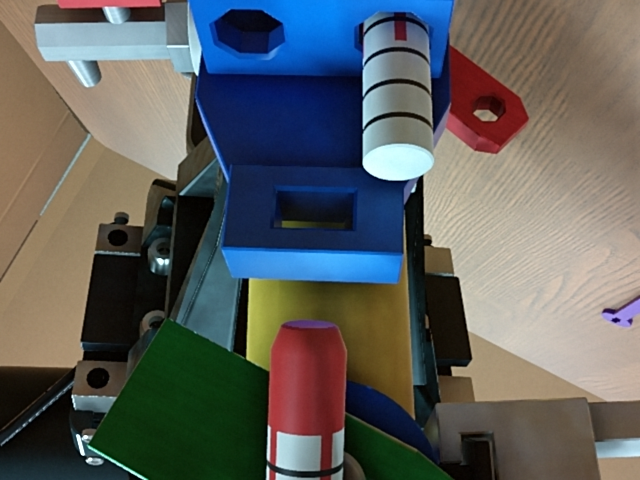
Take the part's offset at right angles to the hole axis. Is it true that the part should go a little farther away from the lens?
Yes
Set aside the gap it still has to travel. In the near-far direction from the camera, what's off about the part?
It's too near the camera.
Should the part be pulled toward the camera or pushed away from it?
pushed
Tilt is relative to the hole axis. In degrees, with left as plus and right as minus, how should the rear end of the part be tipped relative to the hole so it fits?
+1.9°
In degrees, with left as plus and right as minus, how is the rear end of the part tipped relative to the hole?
-1.9°
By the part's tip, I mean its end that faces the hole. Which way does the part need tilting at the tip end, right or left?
Right
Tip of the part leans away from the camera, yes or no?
No
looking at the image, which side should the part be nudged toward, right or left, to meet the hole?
left
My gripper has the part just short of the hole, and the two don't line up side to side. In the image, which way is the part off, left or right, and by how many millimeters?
Right, 10 mm
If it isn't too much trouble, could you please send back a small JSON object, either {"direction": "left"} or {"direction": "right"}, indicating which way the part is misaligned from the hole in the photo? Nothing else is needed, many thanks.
{"direction": "right"}
